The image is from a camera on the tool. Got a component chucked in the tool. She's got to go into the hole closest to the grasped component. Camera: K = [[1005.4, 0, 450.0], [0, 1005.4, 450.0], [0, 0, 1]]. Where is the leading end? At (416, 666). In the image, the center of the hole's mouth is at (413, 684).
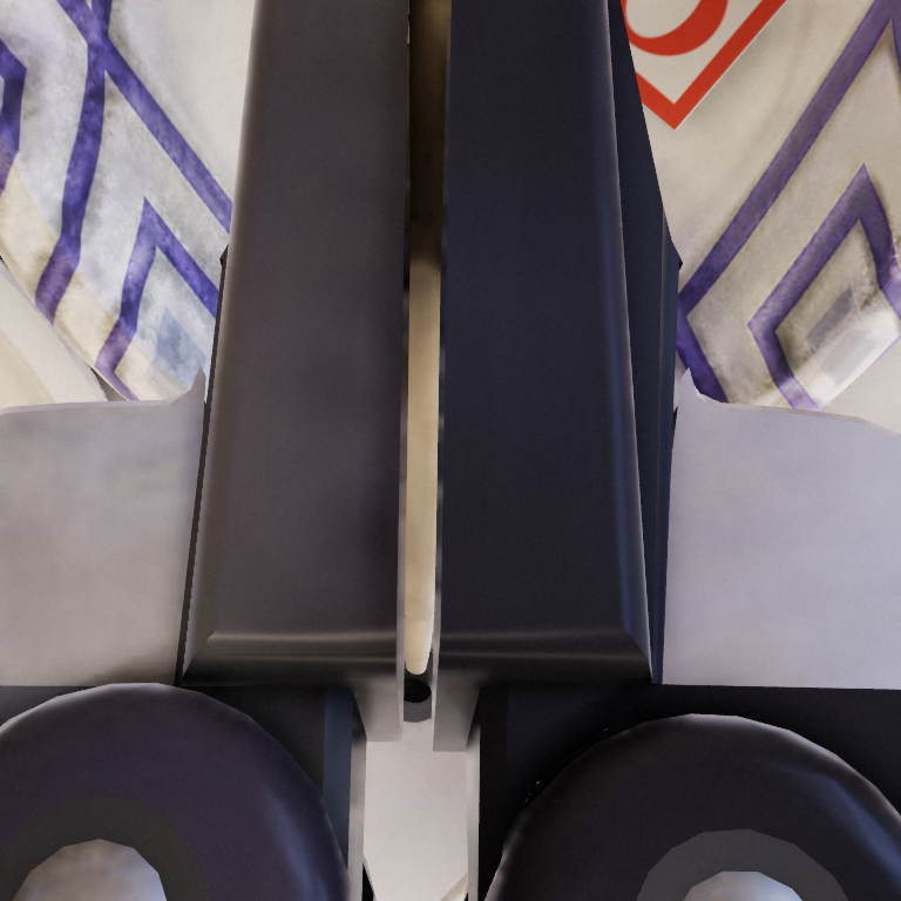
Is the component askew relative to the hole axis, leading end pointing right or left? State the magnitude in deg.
0°
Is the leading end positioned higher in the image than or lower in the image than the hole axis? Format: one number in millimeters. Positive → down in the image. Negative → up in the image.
-2.4
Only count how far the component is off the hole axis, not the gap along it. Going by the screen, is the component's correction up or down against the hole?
The correction is down on the screen.
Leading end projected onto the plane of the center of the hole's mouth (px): (416, 672)
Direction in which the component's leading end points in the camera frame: [-0.04, 0.37, 0.93]
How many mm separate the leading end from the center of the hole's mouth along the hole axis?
Hard to tell when looking along the axis: about 0 to 14 mm. A side view would help.
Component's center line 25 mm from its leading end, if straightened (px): (417, 640)
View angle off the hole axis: 10°
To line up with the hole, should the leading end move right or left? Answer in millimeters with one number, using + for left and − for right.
0.4
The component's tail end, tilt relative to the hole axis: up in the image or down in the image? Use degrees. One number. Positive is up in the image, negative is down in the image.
-1
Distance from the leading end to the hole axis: 2.4 mm
